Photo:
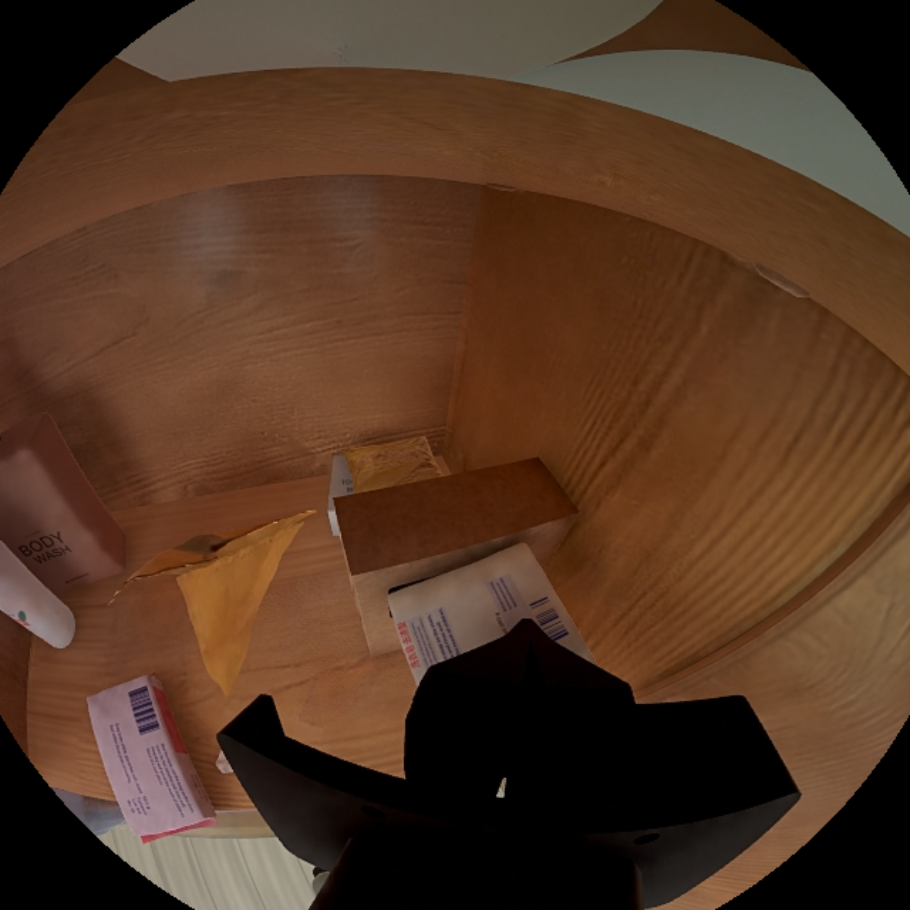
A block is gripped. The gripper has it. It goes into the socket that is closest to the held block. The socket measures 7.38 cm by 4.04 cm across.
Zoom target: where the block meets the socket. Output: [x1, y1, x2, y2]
[310, 470, 550, 710]
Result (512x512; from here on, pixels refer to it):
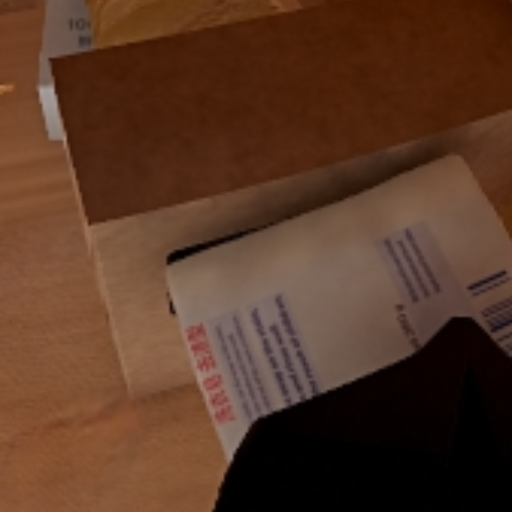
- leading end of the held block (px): [317, 239]
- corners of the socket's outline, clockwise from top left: [165, 251], [457, 165], [418, 241], [169, 318]
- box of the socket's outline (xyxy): [165, 165, 457, 318]
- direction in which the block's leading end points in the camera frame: [-0.37, -0.64, 0.68]
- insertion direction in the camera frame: [-0.38, -0.66, 0.65]
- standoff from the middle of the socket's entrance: 2.9 mm
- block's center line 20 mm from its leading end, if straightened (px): [351, 312]
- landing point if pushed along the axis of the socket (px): [313, 229]
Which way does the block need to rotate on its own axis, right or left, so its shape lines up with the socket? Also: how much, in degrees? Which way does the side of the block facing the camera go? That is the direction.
13° right
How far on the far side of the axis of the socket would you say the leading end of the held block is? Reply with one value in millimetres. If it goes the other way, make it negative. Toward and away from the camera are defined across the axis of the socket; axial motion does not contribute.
-10.2
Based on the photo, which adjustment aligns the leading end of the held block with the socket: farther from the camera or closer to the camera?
farther
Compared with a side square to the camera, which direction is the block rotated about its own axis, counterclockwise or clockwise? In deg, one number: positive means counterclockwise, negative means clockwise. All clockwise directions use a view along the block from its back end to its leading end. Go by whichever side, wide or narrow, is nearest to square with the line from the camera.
-5
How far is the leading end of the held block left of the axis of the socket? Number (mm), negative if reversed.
-2.6
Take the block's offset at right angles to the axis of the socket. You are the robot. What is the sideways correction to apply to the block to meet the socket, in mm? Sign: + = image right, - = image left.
-2.6 mm
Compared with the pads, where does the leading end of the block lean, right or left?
left
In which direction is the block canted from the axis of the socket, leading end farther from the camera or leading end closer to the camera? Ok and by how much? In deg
2° farther
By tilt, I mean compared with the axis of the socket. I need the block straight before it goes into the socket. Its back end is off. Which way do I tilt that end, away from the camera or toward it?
Away from the camera.
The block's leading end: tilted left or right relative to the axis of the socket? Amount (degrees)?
0°
